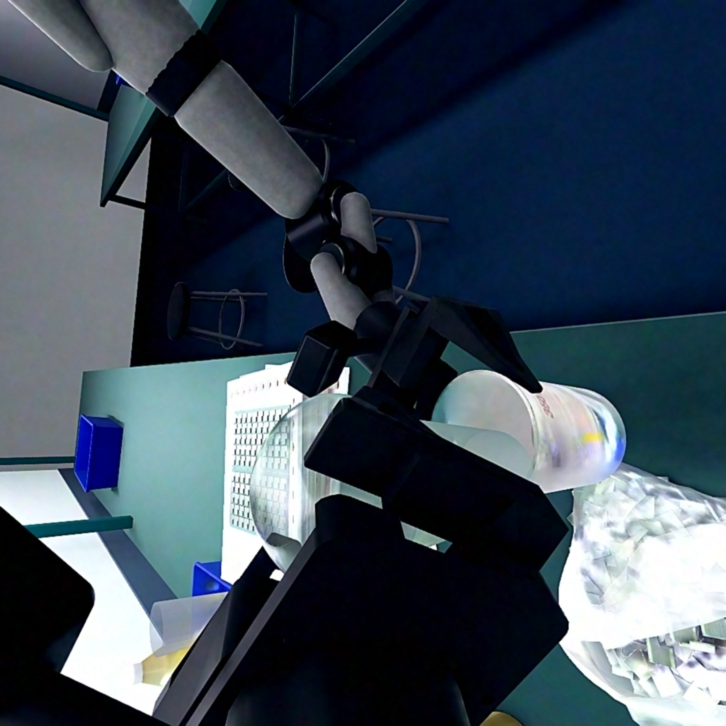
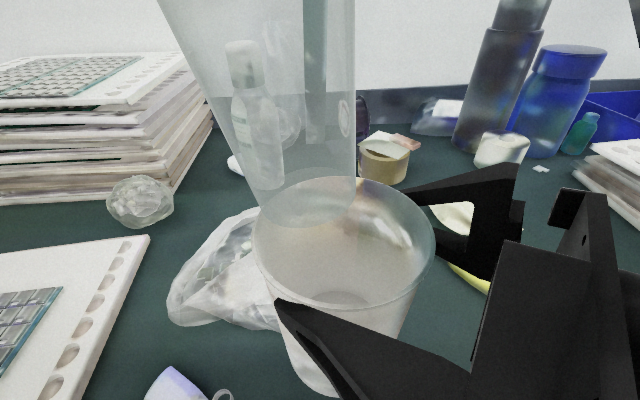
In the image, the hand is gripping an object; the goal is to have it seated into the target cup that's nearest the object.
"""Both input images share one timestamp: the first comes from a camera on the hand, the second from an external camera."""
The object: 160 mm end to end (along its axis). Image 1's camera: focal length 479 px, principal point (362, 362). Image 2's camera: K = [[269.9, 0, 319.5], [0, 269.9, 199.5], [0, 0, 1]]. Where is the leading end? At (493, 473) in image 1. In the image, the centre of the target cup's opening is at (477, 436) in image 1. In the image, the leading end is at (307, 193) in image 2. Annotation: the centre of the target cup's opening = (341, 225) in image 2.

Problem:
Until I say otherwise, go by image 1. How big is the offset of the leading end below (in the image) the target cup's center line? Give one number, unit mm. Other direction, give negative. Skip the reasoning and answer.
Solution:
22.9
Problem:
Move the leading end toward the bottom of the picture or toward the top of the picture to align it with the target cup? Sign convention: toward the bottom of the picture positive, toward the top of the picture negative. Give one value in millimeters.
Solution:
-22.9
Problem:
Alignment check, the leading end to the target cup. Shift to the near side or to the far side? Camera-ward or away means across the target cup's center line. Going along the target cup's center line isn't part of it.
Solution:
Far side
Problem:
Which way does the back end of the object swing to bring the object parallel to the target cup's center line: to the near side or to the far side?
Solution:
Far side
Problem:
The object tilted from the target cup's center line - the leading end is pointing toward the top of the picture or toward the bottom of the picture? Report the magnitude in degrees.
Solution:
Up, 1°
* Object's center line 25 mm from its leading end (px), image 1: (471, 475)
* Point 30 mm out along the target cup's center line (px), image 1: (445, 436)
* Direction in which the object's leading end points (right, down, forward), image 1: [0.71, 0.10, 0.69]
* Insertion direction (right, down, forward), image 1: [0.80, 0.09, 0.60]
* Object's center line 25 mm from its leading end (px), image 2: (298, 153)
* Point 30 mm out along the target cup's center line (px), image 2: (342, 174)
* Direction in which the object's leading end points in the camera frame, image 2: [0.16, 0.76, 0.63]
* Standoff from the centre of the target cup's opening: 4.3 mm
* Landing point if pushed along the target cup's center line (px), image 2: (308, 199)
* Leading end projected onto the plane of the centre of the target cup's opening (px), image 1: (498, 472)
